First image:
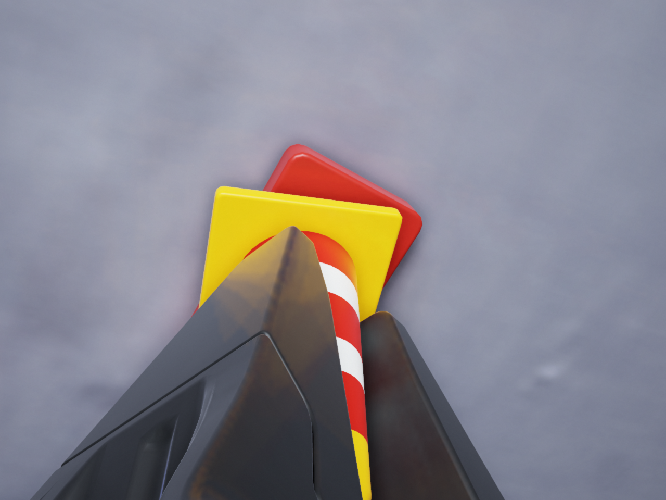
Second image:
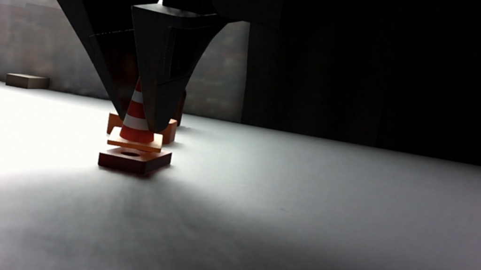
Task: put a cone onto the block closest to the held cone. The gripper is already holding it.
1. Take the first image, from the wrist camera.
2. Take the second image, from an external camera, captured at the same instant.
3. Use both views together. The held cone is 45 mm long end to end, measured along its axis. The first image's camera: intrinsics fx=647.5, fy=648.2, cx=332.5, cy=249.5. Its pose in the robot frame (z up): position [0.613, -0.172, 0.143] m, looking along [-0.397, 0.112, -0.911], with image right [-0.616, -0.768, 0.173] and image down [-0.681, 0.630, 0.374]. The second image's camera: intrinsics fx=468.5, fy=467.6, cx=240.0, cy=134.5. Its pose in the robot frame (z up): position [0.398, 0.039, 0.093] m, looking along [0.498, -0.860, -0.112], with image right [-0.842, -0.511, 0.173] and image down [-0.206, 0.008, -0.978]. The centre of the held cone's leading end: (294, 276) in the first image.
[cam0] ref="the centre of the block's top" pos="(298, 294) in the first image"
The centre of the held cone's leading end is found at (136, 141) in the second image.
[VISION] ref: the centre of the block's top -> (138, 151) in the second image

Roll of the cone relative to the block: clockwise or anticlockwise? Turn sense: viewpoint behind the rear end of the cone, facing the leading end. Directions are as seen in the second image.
anticlockwise
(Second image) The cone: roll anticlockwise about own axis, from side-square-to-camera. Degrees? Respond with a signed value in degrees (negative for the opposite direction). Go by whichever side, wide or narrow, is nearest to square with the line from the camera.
-2
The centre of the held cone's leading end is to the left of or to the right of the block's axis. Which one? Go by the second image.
left
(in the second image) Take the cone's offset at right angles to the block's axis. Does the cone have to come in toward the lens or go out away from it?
in
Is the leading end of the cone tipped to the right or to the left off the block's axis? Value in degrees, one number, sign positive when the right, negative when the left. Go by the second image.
-1
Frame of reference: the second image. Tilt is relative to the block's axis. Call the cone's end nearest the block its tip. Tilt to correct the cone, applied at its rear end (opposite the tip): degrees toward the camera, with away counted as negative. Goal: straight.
-8°
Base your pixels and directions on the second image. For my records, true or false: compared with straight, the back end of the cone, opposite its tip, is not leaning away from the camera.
True
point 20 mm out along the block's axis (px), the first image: (316, 357)
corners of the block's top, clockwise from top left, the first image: (293, 147), (427, 218), (302, 417), (171, 368)
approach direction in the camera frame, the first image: [-0.17, -0.37, 0.91]
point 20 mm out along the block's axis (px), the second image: (143, 115)
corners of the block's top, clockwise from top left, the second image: (97, 152), (132, 143), (173, 151), (145, 162)
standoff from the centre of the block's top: 5 mm
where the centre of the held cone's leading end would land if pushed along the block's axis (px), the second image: (134, 149)
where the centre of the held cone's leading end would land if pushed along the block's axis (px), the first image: (290, 265)
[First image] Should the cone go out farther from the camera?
Yes
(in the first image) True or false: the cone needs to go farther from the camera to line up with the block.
True
